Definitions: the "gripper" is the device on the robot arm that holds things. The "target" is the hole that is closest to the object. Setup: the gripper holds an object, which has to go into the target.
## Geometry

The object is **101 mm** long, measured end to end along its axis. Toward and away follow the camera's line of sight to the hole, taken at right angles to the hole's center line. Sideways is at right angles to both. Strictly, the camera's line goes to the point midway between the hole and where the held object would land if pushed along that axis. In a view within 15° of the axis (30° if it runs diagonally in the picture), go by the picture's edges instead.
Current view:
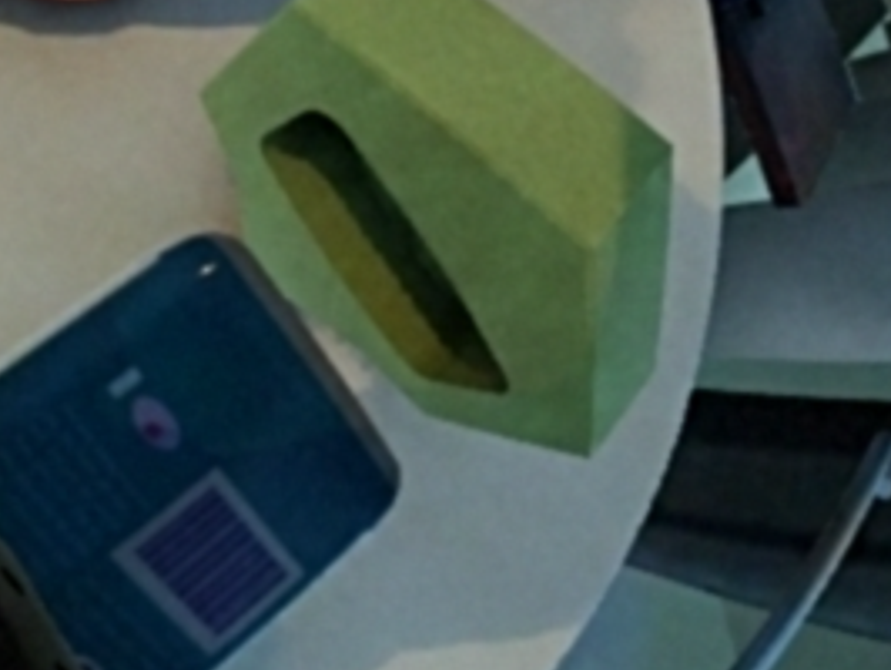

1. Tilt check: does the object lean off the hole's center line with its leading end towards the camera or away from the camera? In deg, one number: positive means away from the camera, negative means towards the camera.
5

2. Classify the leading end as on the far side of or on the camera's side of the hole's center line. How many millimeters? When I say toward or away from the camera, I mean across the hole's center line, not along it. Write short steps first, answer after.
Leading end at (293, 357), hole at (378, 264)
Gap along the axis ≈ 25.4 mm
Pushed straight in, it lands at (392, 269)
Its miss has a component of 7.2 px towards the camera
Scale that way ≈ 2.13 px/mm
Offset = 7.2 / 2.13 = 3.4 mm
=> Camera's side, 3.4 mm

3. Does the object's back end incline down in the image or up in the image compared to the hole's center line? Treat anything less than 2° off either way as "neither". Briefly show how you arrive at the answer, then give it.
Leading end at (293, 357)
50 mm back along its center line: (67, 541)
If it were straight, that would be at (70, 540)
The difference has a component of 0.6 px up in the image
At about 6.15 px/mm, that's 0.6 / 6.15 = 0.1 mm
Its back end leans asin(0.1 / 50) = 0° that way
=> neither
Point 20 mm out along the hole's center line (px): (302, 330)
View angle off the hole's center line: 66°
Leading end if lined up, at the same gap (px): (280, 349)
